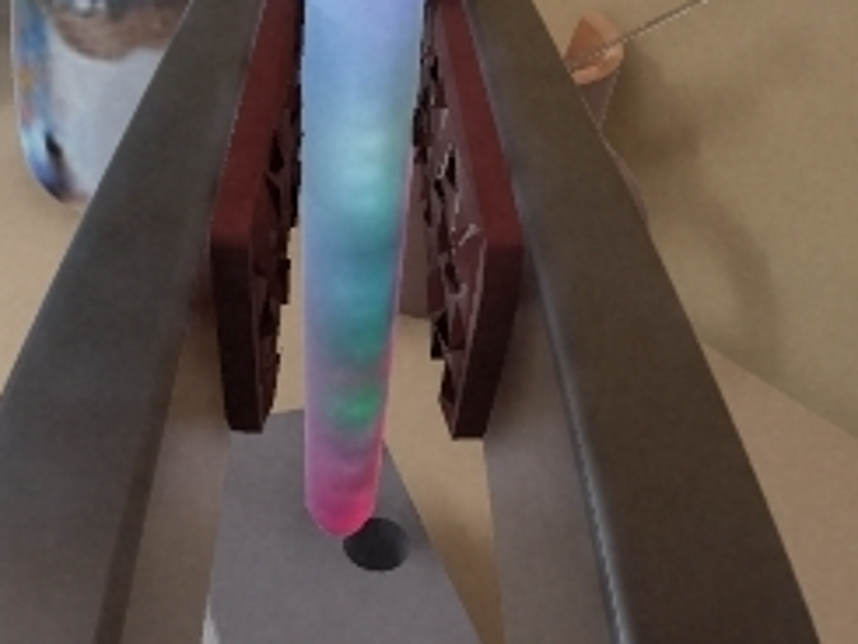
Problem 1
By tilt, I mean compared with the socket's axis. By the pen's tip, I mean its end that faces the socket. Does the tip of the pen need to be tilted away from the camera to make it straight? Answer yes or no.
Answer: no
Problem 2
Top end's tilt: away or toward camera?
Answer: toward
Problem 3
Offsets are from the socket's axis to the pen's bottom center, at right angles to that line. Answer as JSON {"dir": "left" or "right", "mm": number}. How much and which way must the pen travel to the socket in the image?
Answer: {"dir": "right", "mm": 7.1}
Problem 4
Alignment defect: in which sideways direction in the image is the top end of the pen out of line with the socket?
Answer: Left
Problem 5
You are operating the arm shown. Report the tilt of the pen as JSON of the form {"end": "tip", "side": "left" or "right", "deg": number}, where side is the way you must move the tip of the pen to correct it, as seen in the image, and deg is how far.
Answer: {"end": "tip", "side": "left", "deg": 3}
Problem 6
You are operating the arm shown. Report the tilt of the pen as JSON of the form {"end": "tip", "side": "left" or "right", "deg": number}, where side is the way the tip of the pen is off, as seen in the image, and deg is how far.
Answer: {"end": "tip", "side": "right", "deg": 3}
